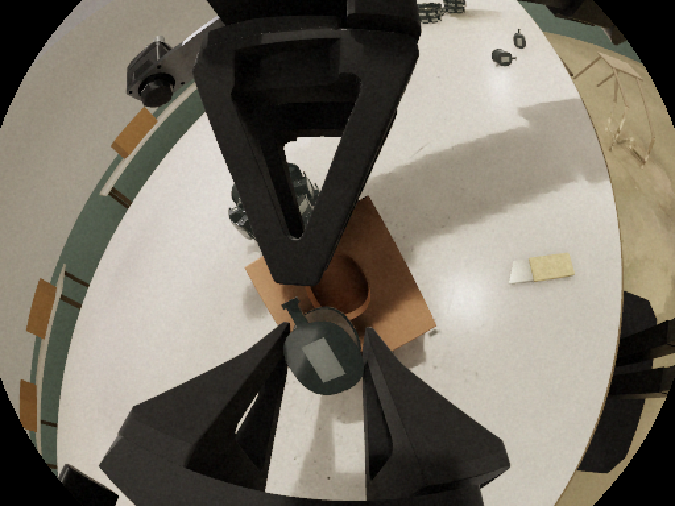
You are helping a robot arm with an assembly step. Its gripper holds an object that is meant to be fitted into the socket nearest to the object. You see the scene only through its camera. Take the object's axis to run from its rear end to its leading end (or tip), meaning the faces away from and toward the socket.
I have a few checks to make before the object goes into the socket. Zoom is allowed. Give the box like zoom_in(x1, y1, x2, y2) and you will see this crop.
zoom_in(200, 180, 420, 400)
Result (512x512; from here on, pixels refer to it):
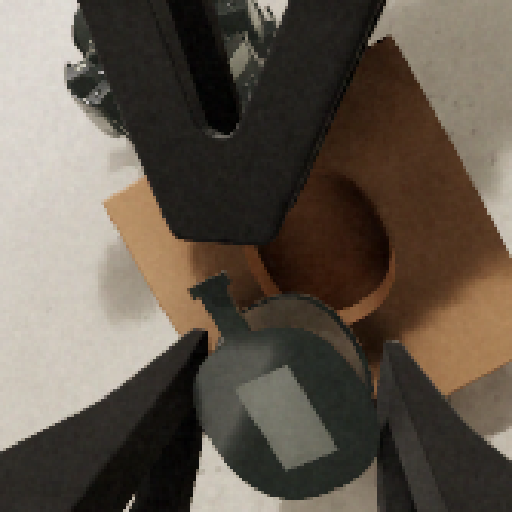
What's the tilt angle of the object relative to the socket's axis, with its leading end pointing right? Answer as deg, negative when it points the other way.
-1
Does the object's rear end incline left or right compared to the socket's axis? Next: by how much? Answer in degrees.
1° right
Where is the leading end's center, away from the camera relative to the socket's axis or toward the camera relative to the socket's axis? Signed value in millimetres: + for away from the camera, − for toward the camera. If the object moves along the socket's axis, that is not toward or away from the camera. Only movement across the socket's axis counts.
23
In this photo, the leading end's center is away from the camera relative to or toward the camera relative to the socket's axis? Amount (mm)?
23 mm away
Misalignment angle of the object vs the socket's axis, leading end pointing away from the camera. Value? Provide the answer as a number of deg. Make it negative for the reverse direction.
0
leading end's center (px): x=295, y=372
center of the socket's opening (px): x=318, y=251
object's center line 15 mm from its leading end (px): x=289, y=406
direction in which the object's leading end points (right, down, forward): [0.03, -0.06, 1.00]
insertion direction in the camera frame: [0.04, -0.06, 1.00]
